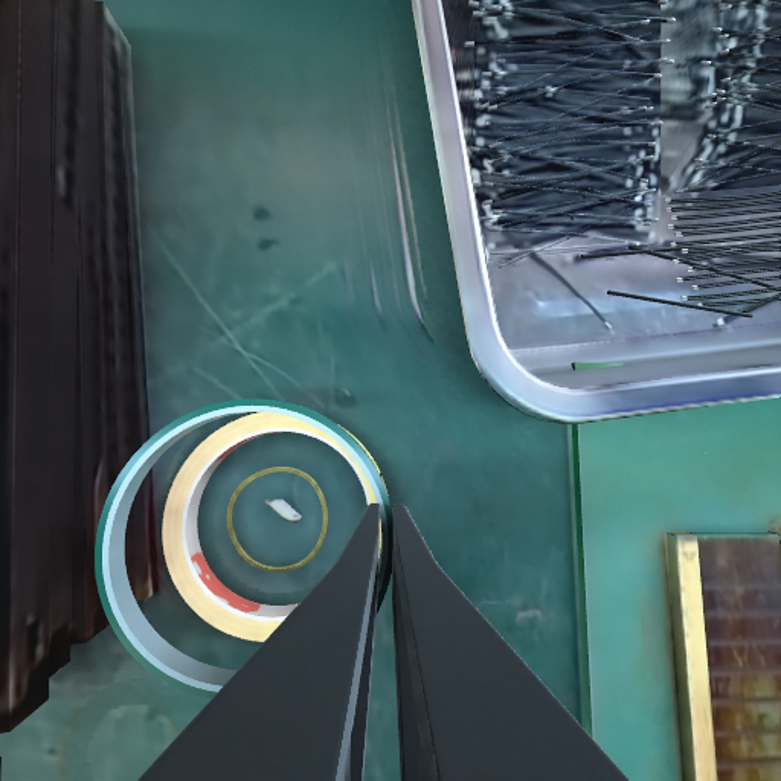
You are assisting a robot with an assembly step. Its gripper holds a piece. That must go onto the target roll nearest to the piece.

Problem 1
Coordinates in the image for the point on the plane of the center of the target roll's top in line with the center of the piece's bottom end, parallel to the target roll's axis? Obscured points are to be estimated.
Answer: (287, 507)
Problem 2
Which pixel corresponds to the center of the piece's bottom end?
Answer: (256, 537)
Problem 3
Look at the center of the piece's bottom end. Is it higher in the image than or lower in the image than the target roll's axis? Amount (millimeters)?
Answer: higher, 5.6 mm
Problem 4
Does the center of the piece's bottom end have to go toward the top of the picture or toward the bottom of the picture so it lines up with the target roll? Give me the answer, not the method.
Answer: down
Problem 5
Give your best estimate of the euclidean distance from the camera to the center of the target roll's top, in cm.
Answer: 16.7 cm
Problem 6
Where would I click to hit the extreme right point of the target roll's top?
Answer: (391, 519)
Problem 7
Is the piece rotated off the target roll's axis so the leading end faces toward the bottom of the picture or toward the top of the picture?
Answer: up
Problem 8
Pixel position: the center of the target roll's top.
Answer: (278, 521)
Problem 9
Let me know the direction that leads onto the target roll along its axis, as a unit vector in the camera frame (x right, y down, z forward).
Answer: [-0.07, 0.13, 0.99]
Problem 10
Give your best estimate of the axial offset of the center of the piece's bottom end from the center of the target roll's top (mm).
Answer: 44.3 mm
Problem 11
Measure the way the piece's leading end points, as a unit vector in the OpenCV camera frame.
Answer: [-0.07, 0.08, 0.99]
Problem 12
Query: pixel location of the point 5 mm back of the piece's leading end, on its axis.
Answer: (250, 543)
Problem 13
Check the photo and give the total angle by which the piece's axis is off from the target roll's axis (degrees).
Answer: 3 degrees
